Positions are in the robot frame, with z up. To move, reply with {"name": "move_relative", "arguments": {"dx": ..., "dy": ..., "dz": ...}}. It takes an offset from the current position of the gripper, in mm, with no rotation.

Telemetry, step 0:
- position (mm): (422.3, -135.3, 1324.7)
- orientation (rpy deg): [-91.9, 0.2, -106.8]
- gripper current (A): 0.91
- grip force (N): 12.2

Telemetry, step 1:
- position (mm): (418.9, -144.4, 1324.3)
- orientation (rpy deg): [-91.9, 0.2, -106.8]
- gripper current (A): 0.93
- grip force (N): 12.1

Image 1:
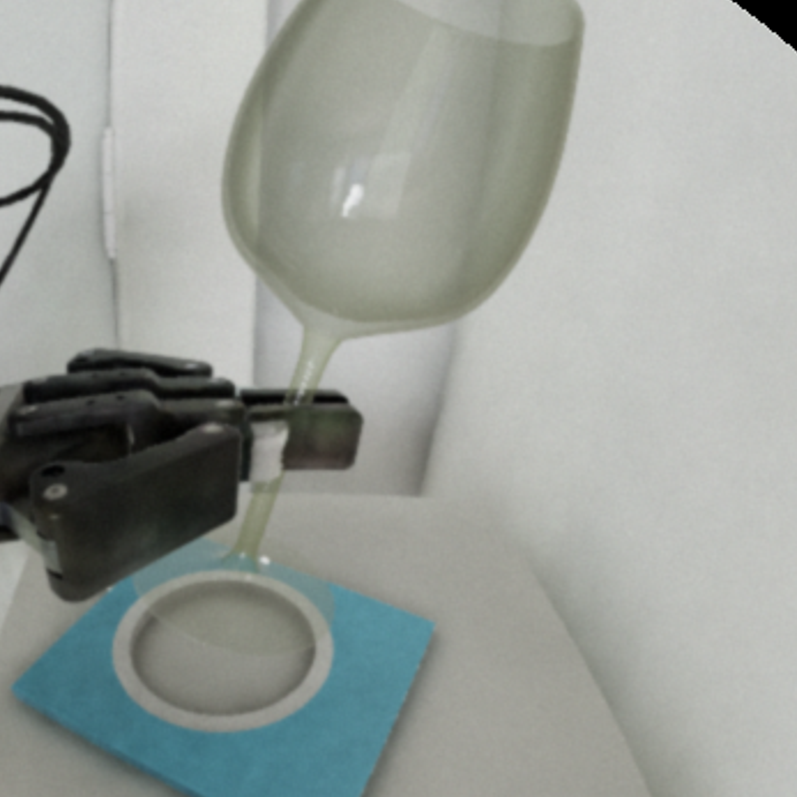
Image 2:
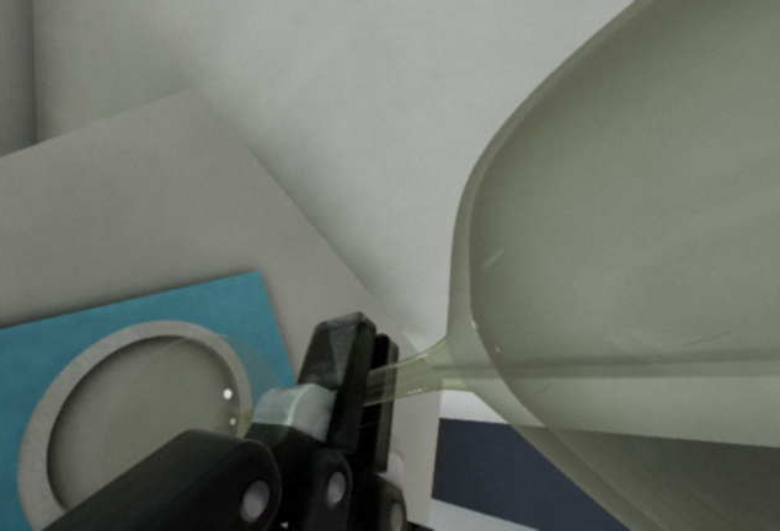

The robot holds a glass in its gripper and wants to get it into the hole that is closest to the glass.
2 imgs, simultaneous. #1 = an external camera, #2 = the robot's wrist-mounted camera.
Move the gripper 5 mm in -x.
{"name": "move_relative", "arguments": {"dx": -5.0, "dy": 0.0, "dz": 0.0}}
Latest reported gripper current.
0.93 A
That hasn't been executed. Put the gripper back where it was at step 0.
{"name": "move_relative", "arguments": {"dx": 3.4, "dy": 9.1, "dz": 0.4}}
